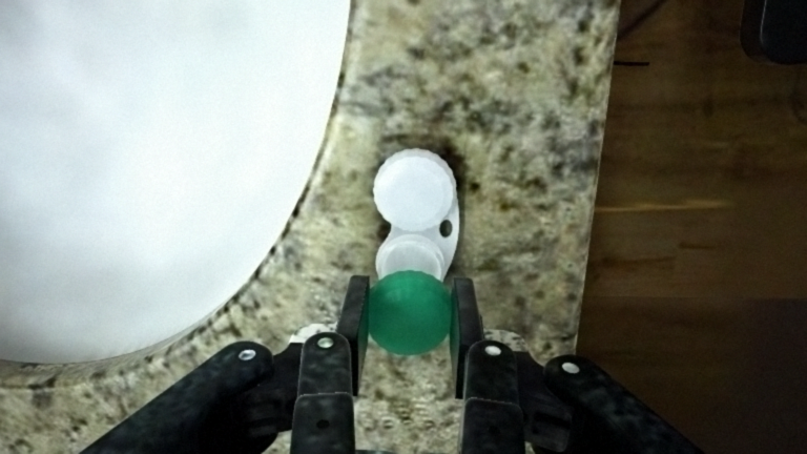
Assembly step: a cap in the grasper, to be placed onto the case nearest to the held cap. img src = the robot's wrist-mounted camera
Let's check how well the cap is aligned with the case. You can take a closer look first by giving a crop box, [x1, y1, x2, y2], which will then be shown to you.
[300, 180, 480, 360]
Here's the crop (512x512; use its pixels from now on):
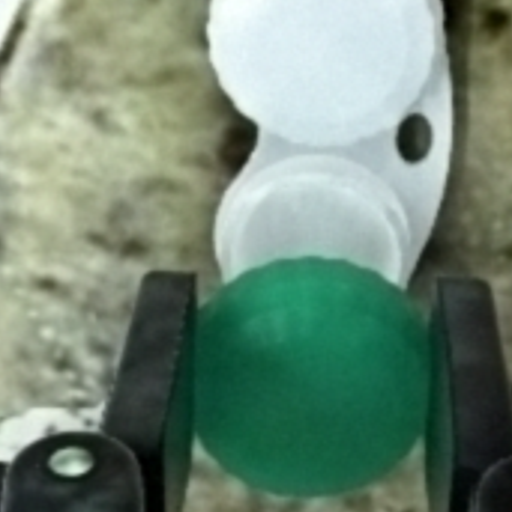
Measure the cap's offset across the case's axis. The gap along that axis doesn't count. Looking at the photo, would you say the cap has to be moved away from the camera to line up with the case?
No
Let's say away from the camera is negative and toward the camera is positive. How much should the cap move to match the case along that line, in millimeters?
+4.1 mm
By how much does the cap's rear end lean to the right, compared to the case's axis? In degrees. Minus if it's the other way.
4.5
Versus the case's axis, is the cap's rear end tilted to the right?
Yes
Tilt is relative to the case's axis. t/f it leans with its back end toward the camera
false
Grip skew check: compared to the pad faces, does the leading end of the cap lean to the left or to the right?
Left
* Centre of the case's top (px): (314, 261)
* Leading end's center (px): (307, 362)
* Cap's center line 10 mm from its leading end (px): (311, 410)
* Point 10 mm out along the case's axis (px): (312, 292)
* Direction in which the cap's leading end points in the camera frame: [-0.03, -0.43, 0.90]
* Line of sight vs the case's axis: 24.6°
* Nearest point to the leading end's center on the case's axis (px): (310, 333)
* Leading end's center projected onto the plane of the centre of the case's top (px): (312, 287)
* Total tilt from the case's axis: 7.6°
